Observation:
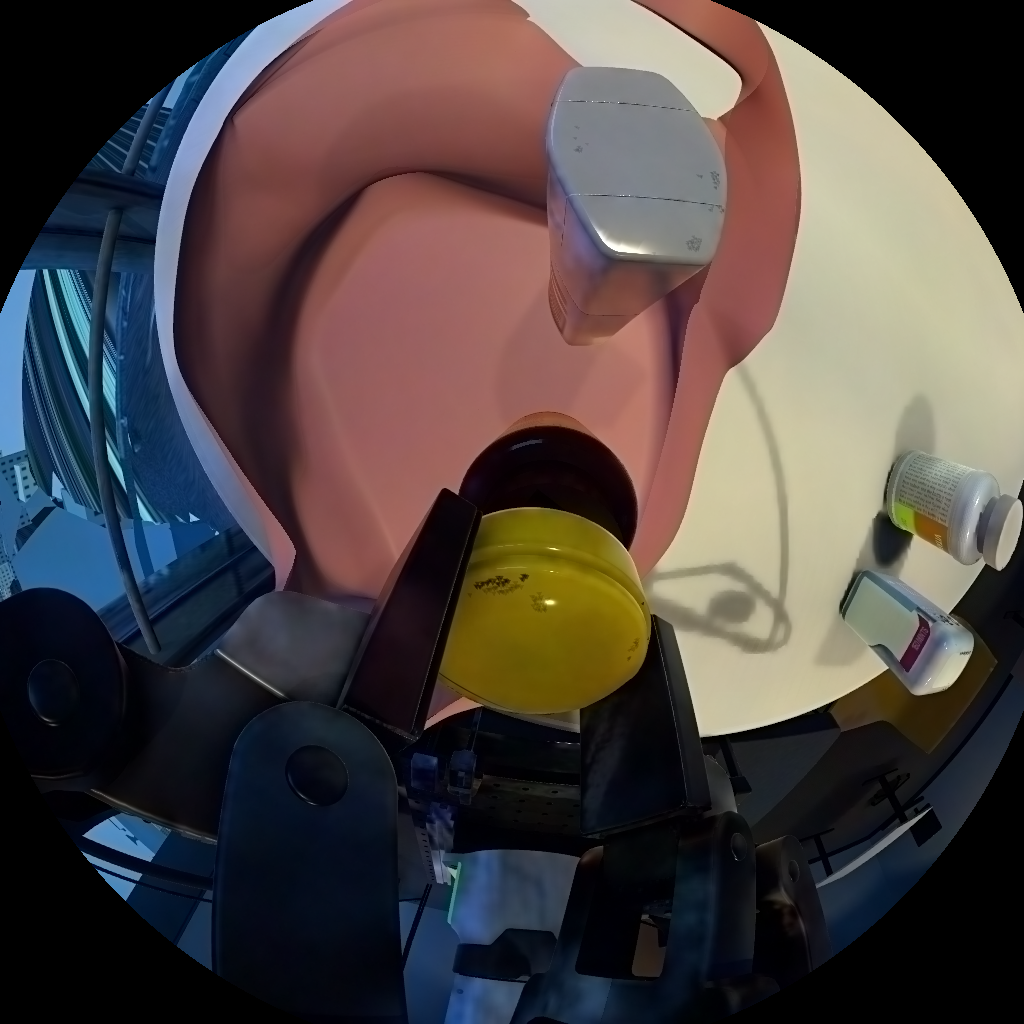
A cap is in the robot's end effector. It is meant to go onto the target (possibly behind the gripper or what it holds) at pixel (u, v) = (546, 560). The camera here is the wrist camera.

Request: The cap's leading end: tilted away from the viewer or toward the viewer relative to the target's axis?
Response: Toward

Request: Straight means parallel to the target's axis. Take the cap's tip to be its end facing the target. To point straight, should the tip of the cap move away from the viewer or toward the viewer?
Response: away

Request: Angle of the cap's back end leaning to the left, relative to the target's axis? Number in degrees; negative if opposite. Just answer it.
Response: 0

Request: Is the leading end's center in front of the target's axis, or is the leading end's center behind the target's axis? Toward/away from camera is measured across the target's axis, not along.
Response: Behind

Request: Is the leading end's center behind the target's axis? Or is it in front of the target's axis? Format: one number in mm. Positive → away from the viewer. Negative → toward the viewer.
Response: 5.2

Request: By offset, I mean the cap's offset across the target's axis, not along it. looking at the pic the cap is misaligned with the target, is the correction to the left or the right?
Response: to the right

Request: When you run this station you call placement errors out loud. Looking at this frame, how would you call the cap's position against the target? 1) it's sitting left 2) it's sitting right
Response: 1

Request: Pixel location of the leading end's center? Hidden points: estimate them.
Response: (534, 598)

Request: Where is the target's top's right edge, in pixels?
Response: (625, 563)

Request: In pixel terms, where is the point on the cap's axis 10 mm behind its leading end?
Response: (530, 638)

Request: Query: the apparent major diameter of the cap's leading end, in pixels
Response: 208

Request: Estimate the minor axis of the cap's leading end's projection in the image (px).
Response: 153

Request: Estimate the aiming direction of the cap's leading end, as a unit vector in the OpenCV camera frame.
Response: [0.10, -0.51, 0.86]

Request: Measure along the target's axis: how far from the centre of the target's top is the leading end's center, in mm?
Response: 6.2 mm

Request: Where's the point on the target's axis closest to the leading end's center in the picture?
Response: (546, 575)

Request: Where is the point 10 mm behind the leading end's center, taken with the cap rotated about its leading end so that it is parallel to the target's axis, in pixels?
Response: (531, 628)

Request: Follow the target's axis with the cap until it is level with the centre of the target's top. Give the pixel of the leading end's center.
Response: (535, 583)
